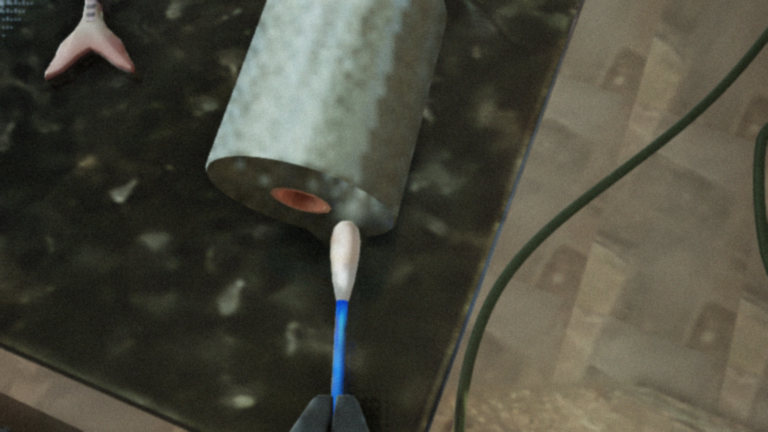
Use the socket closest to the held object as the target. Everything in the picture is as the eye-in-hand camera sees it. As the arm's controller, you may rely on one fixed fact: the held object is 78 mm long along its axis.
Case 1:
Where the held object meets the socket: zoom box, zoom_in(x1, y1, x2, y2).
zoom_in(250, 130, 460, 340)
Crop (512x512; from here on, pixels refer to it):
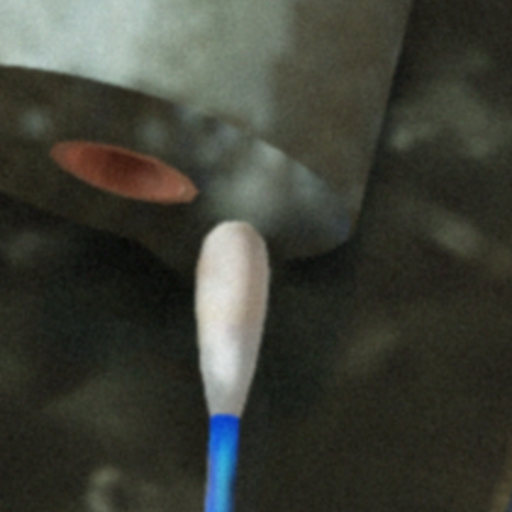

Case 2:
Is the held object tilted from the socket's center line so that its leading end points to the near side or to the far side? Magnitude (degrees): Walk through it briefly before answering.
If it were straight, the held object would be seen about 73° from end-on
It's seen about 67° from end-on
Its tail end leans 73 - 67 = 6° to the near side, so its leading end points to the far side
Answer: 6 degrees to the far side

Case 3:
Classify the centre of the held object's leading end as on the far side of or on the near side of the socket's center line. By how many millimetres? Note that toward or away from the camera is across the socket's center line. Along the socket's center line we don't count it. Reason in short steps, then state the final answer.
Leading end at (235, 223), socket at (124, 173)
Gap along the axis ≈ 0.7 mm
Pushed straight in, it lands at (238, 215)
Its miss has a component of 8.8 px to the far side
Scale that way ≈ 3.66 px/mm
Offset = 8.8 / 3.66 = 2.4 mm
Answer: 2.4 mm to the far side

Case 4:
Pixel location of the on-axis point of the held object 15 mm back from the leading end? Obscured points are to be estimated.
(226, 399)

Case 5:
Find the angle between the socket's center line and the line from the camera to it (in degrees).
72

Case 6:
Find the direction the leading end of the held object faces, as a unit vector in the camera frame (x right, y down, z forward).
[0.02, -0.92, 0.40]
